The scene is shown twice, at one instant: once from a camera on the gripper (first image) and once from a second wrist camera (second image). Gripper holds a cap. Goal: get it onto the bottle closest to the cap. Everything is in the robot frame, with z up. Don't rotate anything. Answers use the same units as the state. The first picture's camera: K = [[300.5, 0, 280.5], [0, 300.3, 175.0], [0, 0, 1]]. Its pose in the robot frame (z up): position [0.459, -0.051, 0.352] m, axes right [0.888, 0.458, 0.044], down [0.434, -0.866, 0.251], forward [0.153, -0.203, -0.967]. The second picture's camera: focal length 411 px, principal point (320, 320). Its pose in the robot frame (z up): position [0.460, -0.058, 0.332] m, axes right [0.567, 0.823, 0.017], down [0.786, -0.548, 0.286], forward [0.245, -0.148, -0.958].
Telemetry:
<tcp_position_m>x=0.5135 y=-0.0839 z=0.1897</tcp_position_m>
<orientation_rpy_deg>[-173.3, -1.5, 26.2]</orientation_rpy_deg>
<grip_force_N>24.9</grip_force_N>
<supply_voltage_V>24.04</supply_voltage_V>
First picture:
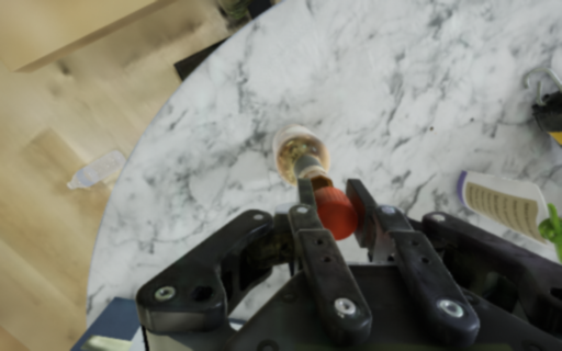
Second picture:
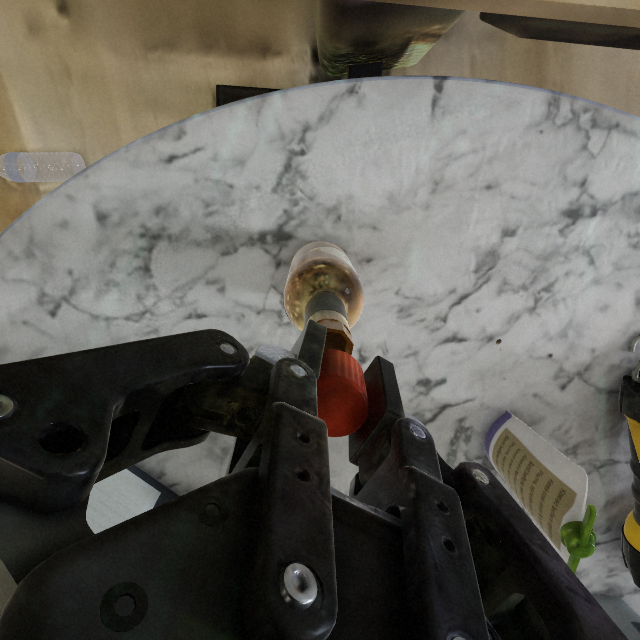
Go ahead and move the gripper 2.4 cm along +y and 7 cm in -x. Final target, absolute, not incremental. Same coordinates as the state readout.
x=0.4435 y=-0.0599 z=0.1897

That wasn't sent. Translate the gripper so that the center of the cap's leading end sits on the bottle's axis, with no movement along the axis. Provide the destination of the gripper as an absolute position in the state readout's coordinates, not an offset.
x=0.5106 y=-0.0819 z=0.1897
